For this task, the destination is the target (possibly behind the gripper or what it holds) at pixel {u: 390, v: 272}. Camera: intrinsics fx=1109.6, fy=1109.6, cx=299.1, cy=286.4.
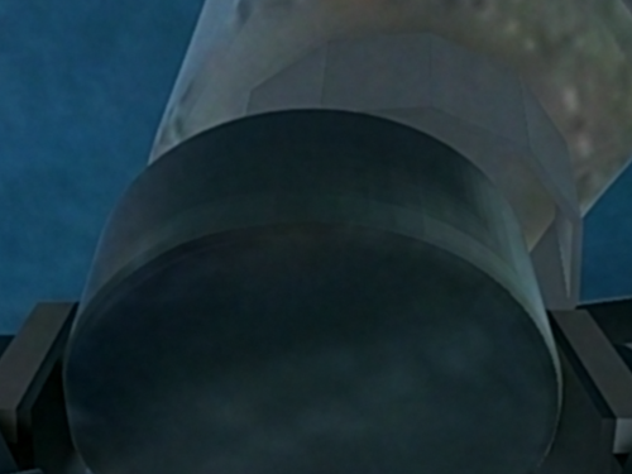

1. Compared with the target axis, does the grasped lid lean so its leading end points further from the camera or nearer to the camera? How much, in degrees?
further, 0.7°
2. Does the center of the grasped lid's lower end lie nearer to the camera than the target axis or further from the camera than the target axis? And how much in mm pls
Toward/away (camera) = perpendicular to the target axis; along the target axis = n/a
further, 0.6 mm
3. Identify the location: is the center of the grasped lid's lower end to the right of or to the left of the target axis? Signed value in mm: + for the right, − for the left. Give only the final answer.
-10.7
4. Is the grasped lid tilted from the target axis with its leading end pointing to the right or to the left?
left
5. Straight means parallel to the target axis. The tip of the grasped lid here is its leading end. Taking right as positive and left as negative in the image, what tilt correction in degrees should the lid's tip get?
3.8°
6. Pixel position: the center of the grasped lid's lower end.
[312, 297]
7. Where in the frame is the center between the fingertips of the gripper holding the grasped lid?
[310, 375]
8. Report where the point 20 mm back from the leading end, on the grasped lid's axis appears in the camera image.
[312, 398]
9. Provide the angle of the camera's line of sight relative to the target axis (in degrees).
38.6°
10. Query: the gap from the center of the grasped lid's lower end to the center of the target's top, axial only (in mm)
6.0 mm
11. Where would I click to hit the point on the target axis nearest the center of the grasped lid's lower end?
[389, 299]
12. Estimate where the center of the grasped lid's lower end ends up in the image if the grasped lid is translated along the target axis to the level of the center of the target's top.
[315, 271]
